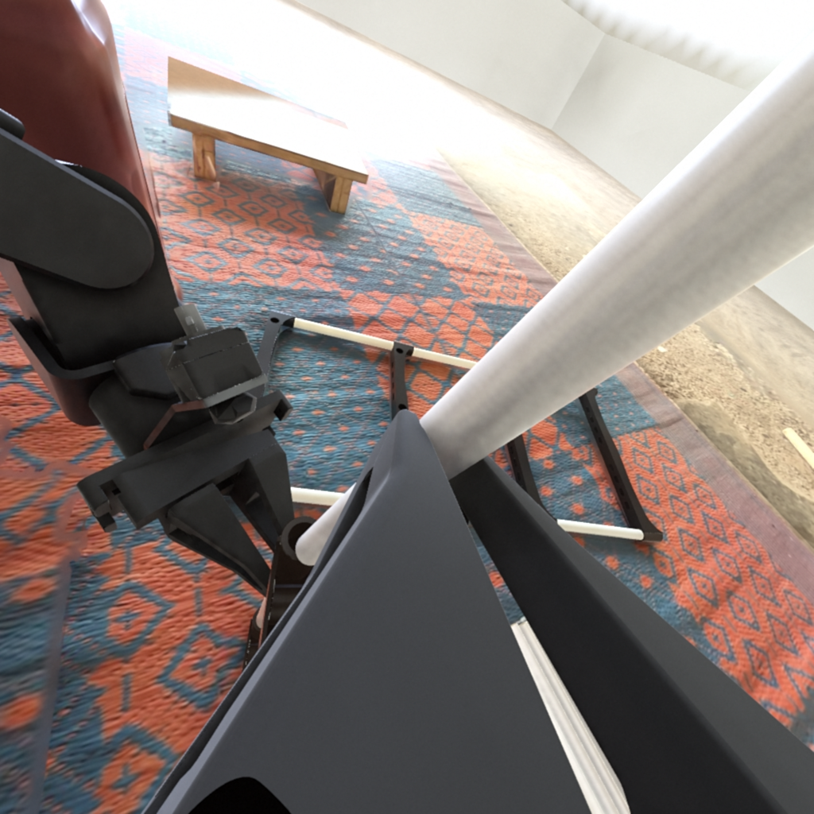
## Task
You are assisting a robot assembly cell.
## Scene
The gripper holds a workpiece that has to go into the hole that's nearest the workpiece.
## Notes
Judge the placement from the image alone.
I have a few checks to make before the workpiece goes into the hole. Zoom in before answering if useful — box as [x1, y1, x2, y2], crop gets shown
[260, 500, 360, 600]
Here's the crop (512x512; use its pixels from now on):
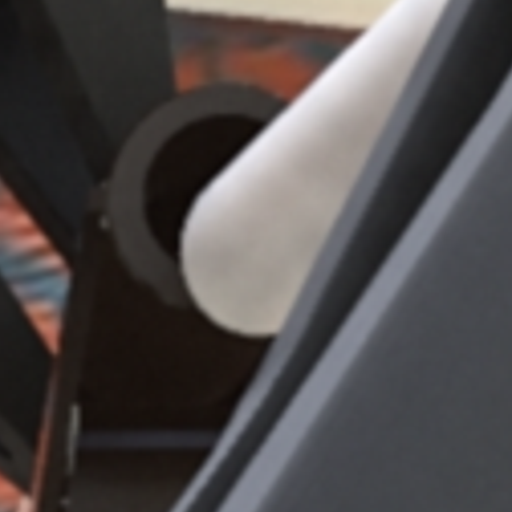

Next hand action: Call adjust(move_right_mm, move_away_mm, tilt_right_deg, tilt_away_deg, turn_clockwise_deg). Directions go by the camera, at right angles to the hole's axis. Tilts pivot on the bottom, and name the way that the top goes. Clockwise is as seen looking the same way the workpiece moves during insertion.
adjust(-5.0, 3.7, -7, 5, 0)
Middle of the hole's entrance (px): (225, 192)
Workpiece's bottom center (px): (265, 246)
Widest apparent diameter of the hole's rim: 167 px
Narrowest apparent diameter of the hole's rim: 158 px
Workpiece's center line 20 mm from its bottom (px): (333, 192)
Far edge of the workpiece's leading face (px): (303, 171)
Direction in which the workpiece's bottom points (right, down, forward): [-0.45, 0.49, 0.75]
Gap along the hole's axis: 2.9 mm
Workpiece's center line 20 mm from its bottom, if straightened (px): (314, 157)
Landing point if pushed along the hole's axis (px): (259, 258)
